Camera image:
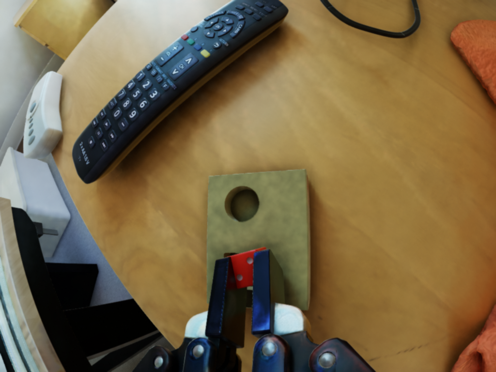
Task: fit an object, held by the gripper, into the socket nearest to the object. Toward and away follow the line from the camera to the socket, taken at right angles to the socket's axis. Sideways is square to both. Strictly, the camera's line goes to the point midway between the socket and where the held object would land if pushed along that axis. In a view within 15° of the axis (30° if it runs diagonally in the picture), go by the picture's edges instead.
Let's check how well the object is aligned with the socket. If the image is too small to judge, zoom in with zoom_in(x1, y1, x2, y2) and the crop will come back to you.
zoom_in(200, 210, 310, 320)
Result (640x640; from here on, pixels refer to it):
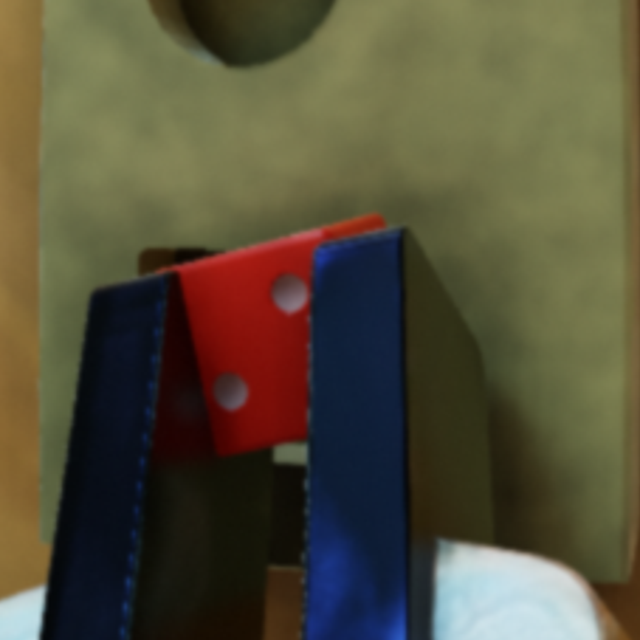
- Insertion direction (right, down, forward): [0.28, 0.21, 0.94]
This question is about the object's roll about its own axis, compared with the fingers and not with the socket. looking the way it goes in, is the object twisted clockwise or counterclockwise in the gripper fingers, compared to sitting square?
counterclockwise
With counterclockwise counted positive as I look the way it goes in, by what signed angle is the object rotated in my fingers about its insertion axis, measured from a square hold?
3°
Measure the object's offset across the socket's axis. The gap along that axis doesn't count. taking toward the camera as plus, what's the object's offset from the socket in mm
+9.2 mm
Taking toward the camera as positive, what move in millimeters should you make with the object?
-9.2 mm
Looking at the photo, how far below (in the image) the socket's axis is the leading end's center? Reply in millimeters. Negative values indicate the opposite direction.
-0.4
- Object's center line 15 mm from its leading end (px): (262, 347)
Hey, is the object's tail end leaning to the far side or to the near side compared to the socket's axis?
Far side
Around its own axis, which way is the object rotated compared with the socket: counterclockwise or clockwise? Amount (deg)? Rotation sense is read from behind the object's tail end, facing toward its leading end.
Counterclockwise, 15 degrees
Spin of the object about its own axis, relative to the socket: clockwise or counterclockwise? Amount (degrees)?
Counterclockwise, 15 degrees
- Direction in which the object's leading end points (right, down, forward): [0.34, 0.15, 0.93]
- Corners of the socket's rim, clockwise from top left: (138, 247), (343, 252), (342, 466), (137, 452)
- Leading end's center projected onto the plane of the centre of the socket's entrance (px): (330, 317)
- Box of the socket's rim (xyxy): [137, 247, 343, 466]
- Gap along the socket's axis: 2.1 mm
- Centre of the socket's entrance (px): (238, 356)
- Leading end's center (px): (324, 319)
